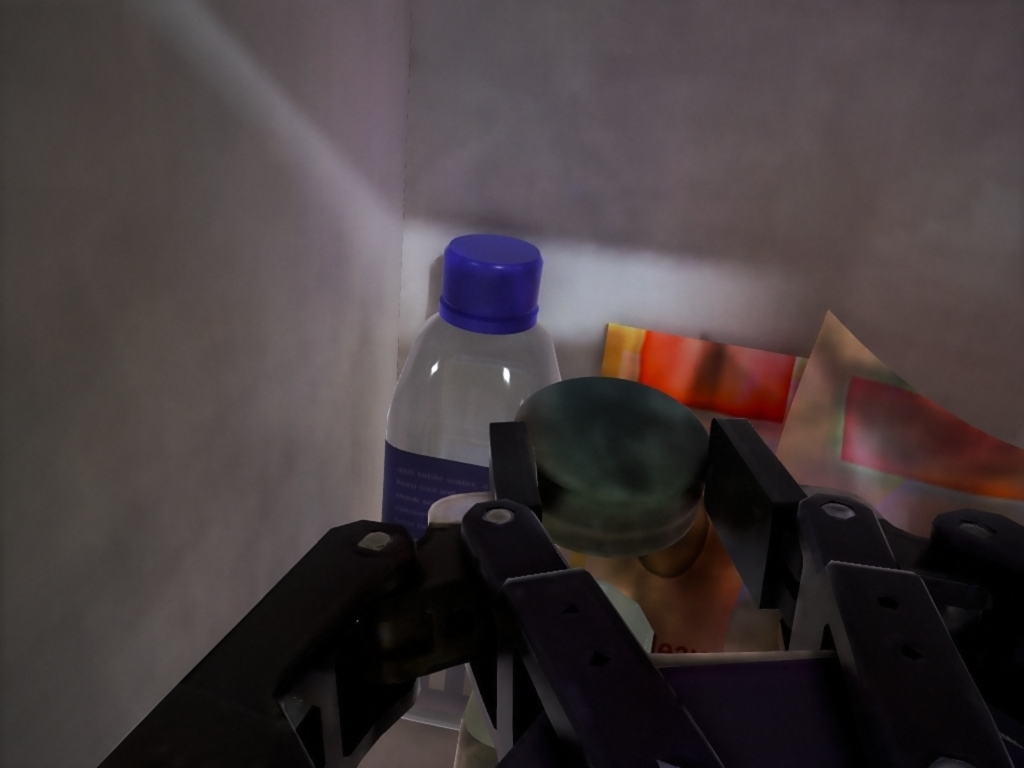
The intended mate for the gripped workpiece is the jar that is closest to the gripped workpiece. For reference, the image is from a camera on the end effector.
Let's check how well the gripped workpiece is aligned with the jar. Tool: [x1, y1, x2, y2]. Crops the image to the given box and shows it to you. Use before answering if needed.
[390, 358, 800, 768]
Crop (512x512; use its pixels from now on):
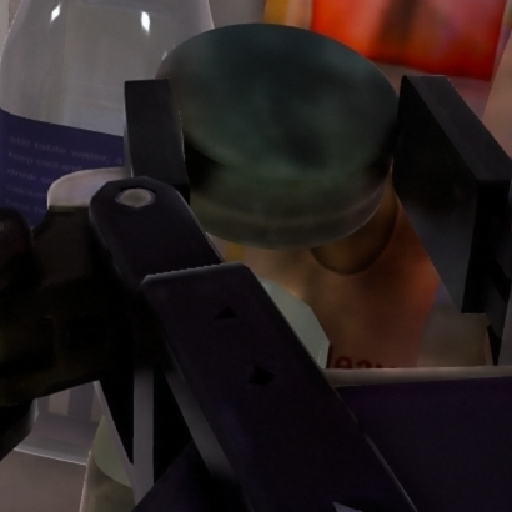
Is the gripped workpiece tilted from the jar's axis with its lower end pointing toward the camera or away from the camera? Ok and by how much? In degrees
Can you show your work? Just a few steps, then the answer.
Lower end at (264, 159)
10 mm back along its center line: (271, 117)
If it were straight, that would be at (272, 113)
The difference has a component of 3.4 px toward the camera
At about 2.89 px/mm, that's 3.4 / 2.89 = 1.2 mm
Its back end leans asin(1.2 / 10) = 7° that way, so its lower end points away from the camera
Answer: 7° away
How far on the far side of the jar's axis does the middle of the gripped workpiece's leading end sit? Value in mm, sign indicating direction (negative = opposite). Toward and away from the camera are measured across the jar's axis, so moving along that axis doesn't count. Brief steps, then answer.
Lower end at (264, 159), jar at (234, 334)
Gap along the axis ≈ 43.8 mm
Pushed straight on, it lands at (231, 337)
Its miss has a component of 3.5 px toward the camera
Scale that way ≈ 3.5 px/mm
Offset = 3.5 / 3.5 = 1.0 mm
Answer: -1.0
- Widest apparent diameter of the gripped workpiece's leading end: 243 px
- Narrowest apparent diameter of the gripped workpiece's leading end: 161 px
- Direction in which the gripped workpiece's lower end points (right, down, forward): [-0.07, 0.83, 0.56]
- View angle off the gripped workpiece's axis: 50°
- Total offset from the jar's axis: 1.1 mm
